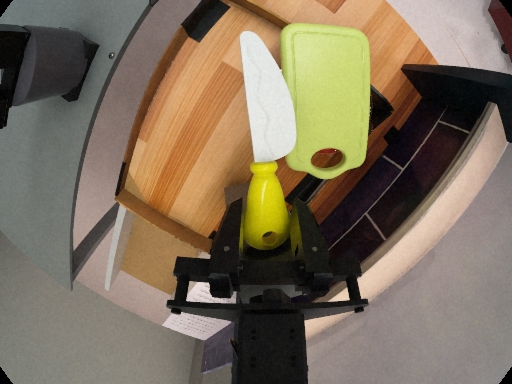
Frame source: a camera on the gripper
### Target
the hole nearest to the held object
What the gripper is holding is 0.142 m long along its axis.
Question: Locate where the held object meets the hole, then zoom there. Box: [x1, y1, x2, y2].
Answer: [100, 30, 360, 290]
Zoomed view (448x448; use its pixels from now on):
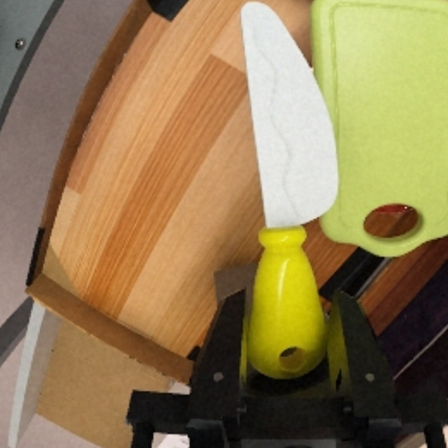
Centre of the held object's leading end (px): (288, 376)
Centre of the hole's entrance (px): (288, 376)
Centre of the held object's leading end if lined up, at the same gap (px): (288, 373)
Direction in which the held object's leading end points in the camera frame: [0.05, 0.96, 0.28]

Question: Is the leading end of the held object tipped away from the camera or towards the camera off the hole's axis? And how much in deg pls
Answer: 11° towards

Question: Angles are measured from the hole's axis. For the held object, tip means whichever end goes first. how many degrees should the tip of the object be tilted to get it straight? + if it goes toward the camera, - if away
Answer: -11°
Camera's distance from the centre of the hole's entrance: 15.2 cm
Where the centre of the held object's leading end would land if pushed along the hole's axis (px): (289, 378)

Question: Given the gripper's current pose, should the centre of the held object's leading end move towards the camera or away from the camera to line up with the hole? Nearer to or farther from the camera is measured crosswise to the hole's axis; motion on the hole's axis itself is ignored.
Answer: Away
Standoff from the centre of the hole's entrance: 1.6 mm
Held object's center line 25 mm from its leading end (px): (287, 319)

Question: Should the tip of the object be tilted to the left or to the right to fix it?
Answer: The tip should be tilted to the right.

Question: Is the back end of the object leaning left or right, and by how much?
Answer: Right, 6°
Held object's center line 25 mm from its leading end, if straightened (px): (280, 326)
